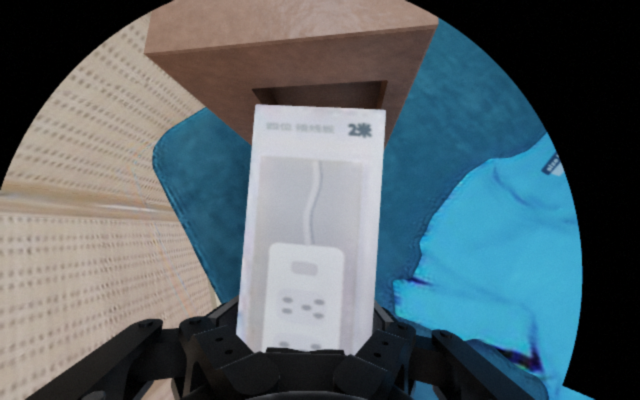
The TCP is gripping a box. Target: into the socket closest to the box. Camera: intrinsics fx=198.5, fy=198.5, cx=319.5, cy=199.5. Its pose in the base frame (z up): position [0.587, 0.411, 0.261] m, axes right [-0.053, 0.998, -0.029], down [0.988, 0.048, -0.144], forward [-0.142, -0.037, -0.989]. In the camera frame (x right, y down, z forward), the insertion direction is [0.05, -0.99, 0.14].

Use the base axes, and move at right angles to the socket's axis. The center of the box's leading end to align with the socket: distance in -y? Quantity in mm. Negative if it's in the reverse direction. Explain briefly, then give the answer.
Move right ≈ 0.5 mm, along [0.00, 1.00, -0.04]
Move away from the camera ≈ 1.0 mm, along [0.00, -0.04, -1.00]
y: 0.5 × 1.0 + 1.0 × -0.04 = 0.5 mm
Answer: -0.5
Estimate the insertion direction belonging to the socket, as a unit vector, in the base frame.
[-1.00, 0.00, 0.00]
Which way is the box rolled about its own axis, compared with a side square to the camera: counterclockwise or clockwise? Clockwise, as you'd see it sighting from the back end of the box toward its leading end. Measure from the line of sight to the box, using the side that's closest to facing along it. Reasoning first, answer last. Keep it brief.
Across its leading end, its midline runs from x=271, y=125 to x=375, y=129
Square to the camera, that would run from x=269, y=123 to x=373, y=131
So it's rolled about 5° counterclockwise
Answer: counterclockwise
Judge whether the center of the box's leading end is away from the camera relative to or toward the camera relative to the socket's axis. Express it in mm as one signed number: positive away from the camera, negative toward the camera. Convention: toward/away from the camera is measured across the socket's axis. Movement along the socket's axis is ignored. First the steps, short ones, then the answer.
Leading end at x=322, y=127, socket at x=323, y=116
Gap along the axis ≈ 9.5 mm
Pushed straight in, it lands at x=322, y=115
Its miss has a component of 0.8 px toward the camera
Scale that way ≈ 0.74 px/mm
Offset = 0.8 / 0.74 = 1.1 mm
Answer: -1.1
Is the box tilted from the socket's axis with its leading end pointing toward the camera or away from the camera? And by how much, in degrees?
toward, 6°
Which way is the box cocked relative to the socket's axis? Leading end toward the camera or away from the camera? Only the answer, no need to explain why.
toward
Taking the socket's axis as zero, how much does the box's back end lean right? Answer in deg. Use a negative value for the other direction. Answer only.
-1
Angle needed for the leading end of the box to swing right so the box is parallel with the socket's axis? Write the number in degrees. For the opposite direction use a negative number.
-1
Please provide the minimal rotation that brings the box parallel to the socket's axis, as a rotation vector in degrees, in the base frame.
[0, -6, 2]
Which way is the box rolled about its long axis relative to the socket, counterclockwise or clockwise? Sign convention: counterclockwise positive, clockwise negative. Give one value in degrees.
-5
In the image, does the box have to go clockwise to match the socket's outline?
No.
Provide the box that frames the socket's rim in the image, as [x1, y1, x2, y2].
[250, 80, 388, 137]
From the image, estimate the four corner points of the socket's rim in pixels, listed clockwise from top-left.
x=250, y=88, x=388, y=80, x=374, y=136, x=285, y=137
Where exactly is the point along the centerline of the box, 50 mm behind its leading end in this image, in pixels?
x=316, y=193
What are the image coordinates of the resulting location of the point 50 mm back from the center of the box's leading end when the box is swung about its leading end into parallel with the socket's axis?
x=318, y=193
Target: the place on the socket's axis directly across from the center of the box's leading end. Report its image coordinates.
x=322, y=128
